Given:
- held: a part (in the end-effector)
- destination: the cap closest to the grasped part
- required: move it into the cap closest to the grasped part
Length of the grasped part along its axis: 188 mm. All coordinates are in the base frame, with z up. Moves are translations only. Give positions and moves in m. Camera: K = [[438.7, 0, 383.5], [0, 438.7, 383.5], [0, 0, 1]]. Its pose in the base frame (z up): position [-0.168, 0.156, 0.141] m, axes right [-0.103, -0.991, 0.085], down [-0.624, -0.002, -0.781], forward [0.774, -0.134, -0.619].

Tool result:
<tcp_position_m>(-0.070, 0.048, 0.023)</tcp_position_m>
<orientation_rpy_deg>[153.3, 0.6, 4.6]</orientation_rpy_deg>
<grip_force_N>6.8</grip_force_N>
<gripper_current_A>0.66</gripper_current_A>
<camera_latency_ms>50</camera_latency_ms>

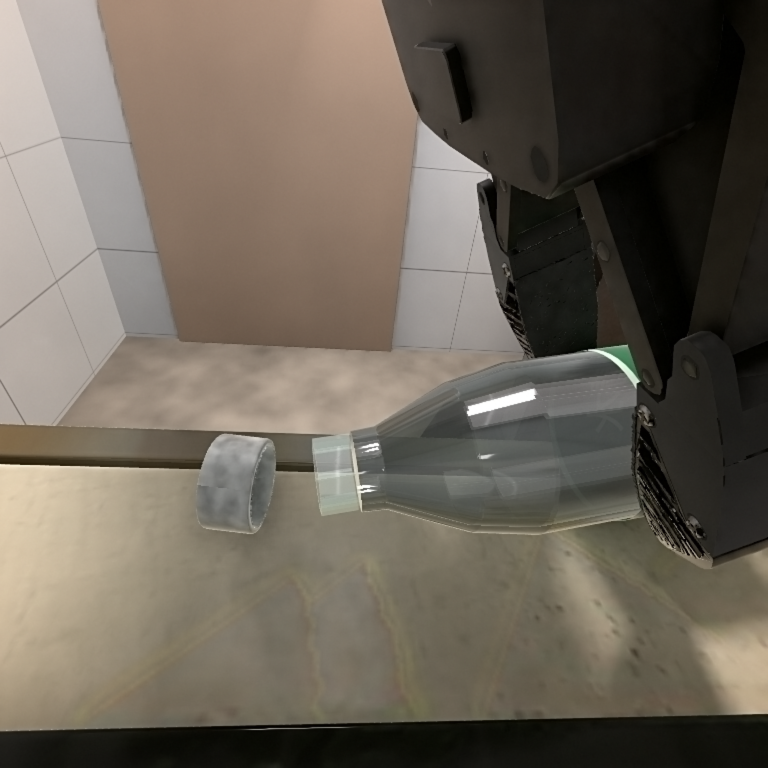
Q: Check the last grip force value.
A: 6.8 N
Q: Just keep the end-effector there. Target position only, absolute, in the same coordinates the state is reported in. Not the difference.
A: (-0.070, 0.048, 0.023)
